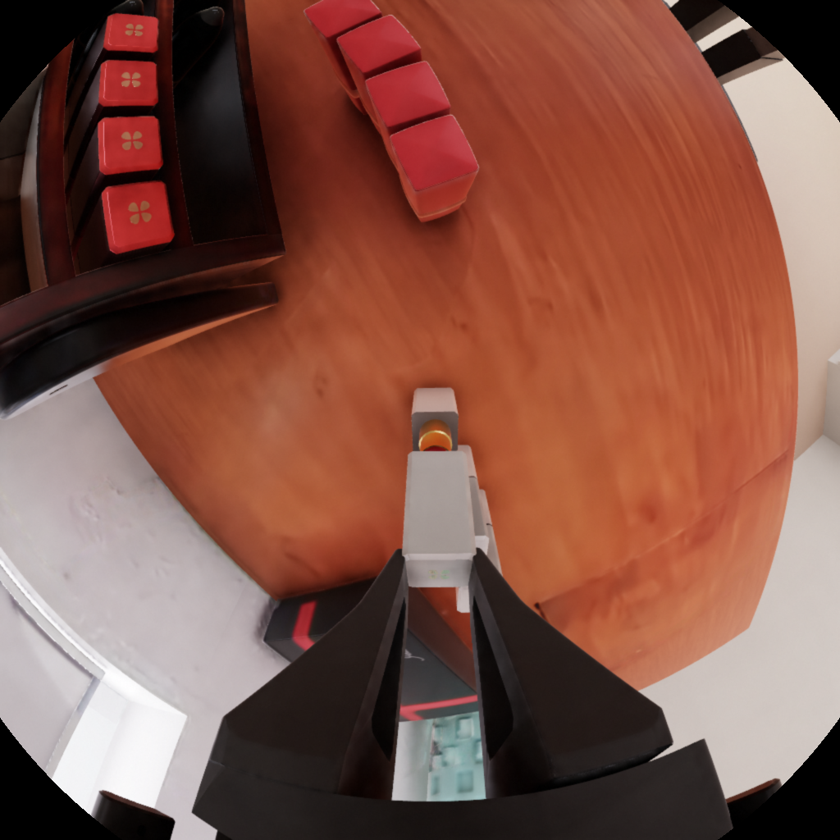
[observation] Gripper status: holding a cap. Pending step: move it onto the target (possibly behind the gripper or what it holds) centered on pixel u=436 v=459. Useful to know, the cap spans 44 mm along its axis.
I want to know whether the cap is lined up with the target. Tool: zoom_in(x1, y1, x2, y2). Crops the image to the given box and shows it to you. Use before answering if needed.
zoom_in(330, 440, 500, 610)
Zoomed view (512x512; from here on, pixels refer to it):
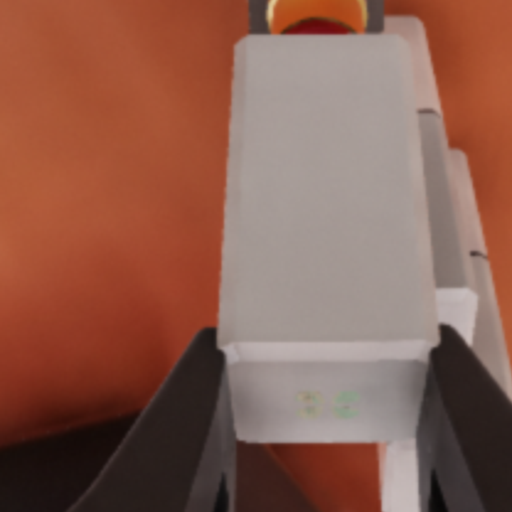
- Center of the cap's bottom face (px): (321, 95)
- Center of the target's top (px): (318, 59)
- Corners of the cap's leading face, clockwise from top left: (234, 34), (410, 33), (399, 148), (241, 149)
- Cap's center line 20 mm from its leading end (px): (324, 220)
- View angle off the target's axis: 31°
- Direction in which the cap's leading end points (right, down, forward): [0.02, -0.62, 0.79]
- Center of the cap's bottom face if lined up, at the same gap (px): (319, 94)
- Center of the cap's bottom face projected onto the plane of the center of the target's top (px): (320, 59)
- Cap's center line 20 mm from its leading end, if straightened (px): (324, 190)

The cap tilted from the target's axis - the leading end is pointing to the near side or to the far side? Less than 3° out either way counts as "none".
Near side
